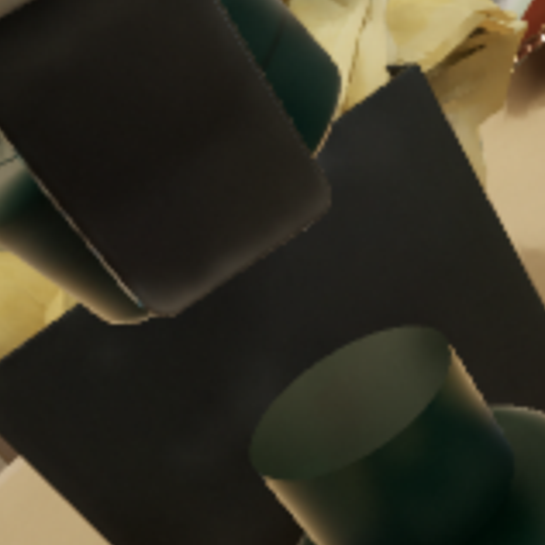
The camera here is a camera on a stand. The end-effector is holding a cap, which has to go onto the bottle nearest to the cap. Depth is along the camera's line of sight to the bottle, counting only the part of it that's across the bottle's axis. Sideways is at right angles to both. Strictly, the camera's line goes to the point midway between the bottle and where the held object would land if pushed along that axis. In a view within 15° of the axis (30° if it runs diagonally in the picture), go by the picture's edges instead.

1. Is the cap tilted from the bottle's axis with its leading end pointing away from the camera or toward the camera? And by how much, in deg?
away, 2 degrees
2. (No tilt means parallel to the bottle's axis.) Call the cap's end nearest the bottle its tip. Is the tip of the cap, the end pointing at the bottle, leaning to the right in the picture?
Yes
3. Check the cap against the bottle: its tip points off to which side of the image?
Right
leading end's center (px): [219, 191]
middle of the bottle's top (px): [349, 399]
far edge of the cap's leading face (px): [191, 153]
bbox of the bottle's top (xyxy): [249, 325, 451, 481]
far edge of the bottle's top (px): [321, 359]
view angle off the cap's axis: 74 degrees
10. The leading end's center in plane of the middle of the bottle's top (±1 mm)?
no
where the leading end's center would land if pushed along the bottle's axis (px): [360, 395]
